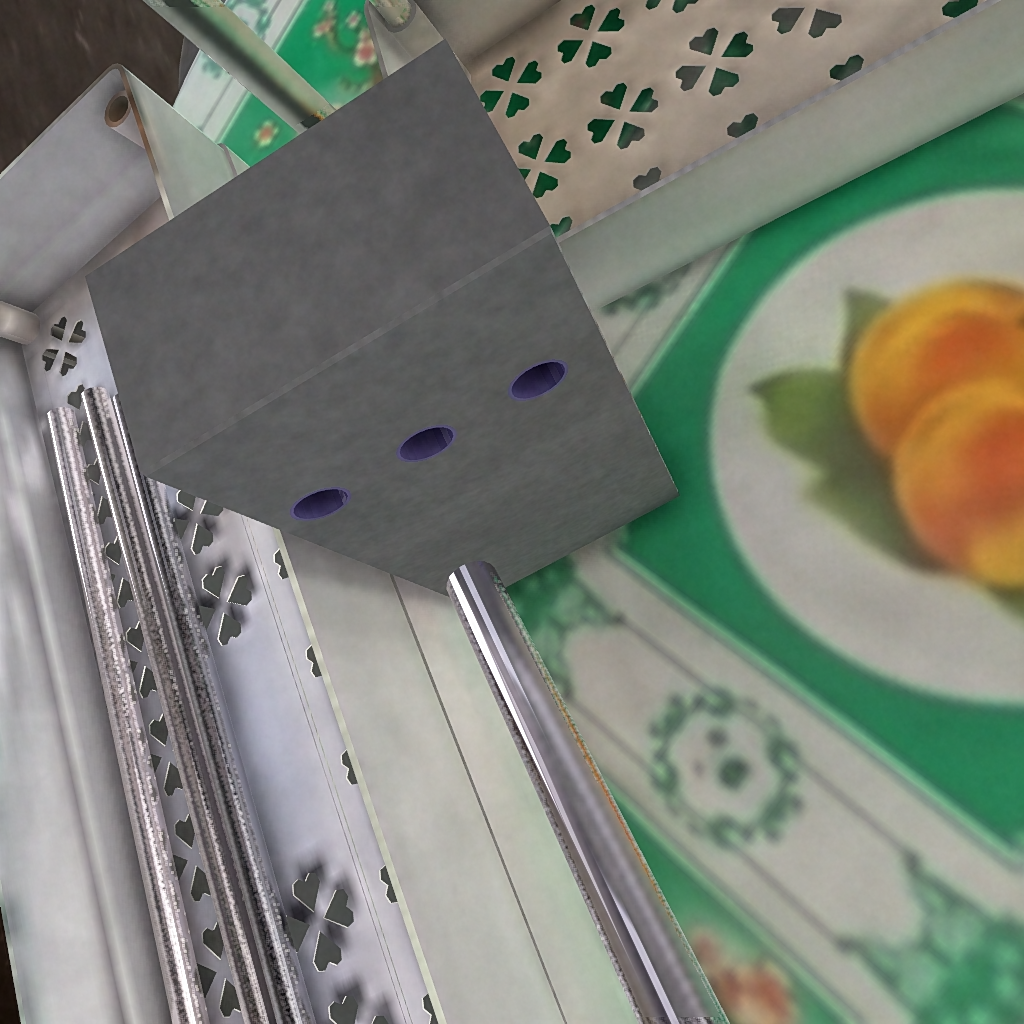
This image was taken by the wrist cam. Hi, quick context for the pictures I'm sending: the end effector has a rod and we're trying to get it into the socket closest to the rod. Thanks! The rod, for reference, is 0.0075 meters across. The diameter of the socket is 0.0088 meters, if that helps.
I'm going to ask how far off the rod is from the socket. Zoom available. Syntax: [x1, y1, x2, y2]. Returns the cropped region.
[230, 280, 710, 760]
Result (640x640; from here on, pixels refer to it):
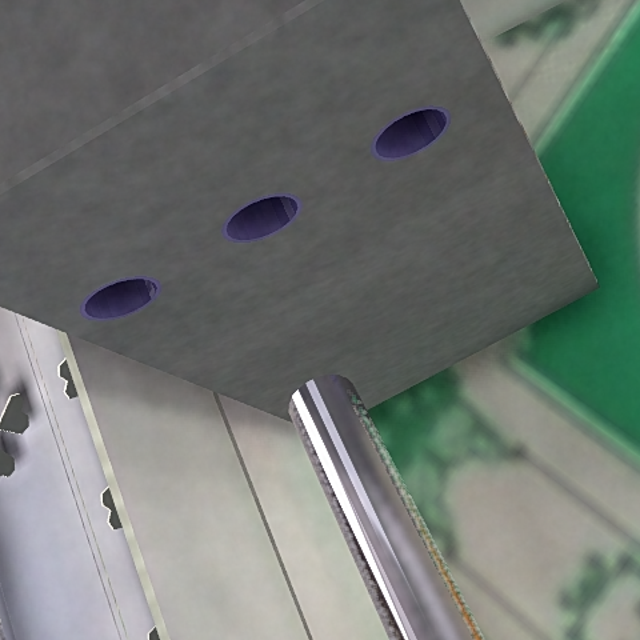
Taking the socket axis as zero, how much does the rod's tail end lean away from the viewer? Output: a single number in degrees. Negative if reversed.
-25
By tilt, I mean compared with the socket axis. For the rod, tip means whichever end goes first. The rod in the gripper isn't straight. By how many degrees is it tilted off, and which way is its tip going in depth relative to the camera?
25°, tip away from the camera
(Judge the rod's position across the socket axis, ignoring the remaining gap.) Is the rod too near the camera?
Yes
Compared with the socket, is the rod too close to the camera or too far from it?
Too close
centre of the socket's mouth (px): (262, 218)
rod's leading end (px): (322, 401)
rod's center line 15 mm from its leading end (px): (371, 504)
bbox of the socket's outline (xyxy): [226, 196, 297, 240]
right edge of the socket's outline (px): (297, 203)
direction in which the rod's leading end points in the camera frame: [-0.35, -0.61, 0.71]
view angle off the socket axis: 63°
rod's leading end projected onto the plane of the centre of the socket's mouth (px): (241, 212)
